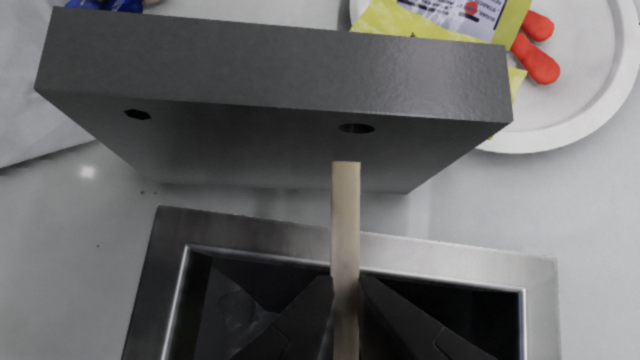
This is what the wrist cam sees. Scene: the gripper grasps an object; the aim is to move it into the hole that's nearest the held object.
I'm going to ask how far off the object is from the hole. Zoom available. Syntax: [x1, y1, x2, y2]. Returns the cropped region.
[240, 90, 450, 300]
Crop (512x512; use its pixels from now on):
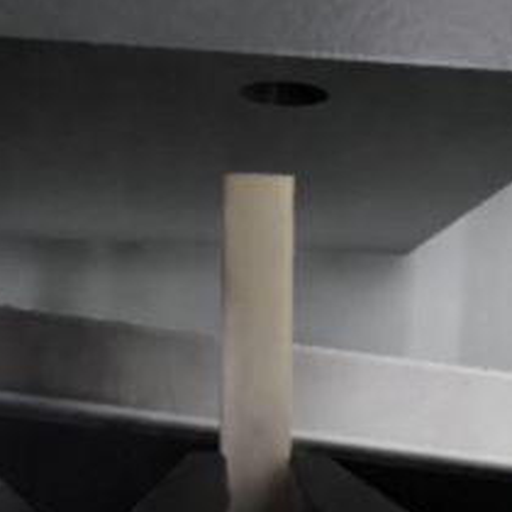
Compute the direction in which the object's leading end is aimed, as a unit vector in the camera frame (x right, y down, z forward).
[0.01, -1.00, 0.02]
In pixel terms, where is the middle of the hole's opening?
[284, 94]
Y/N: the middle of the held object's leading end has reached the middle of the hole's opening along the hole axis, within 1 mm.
No
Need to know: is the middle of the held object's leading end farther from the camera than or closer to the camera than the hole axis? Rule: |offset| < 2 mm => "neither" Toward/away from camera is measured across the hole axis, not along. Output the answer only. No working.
Farther
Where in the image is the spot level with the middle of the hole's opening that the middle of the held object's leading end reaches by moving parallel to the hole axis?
[258, 103]
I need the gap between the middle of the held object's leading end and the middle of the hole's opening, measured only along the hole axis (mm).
9.0 mm
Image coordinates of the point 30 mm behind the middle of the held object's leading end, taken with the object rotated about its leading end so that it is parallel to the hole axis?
[255, 441]
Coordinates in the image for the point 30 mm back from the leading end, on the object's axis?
[255, 436]
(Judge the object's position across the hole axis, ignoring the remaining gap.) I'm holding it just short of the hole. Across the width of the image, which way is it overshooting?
To the left.
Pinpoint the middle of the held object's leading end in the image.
[258, 175]
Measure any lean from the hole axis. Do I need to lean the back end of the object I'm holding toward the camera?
Yes.
